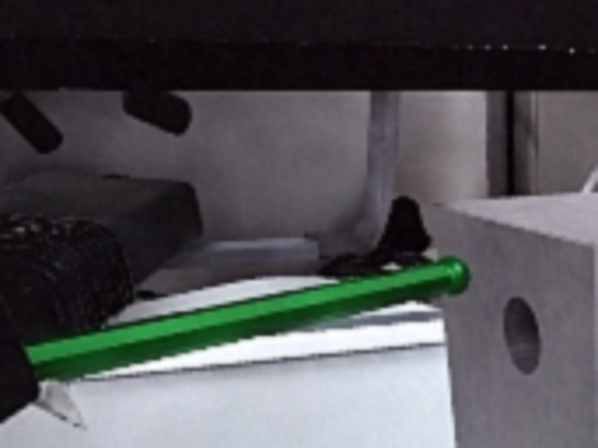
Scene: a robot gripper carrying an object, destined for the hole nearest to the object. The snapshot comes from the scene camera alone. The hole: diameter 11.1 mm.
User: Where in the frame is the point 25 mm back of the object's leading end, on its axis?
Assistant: (312, 305)
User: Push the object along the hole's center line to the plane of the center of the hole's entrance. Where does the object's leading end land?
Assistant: (504, 268)
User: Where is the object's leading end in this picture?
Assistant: (465, 273)
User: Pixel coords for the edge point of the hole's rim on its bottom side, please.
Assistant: (527, 374)
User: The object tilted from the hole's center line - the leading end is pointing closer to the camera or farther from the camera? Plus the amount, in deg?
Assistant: 16° farther
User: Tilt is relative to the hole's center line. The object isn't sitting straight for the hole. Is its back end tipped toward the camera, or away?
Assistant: Toward
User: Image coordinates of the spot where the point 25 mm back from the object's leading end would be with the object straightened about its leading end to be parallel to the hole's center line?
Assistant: (285, 293)
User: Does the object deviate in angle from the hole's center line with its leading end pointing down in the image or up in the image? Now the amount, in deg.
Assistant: 5° up
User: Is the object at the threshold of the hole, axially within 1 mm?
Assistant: no
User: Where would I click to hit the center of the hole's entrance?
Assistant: (521, 335)
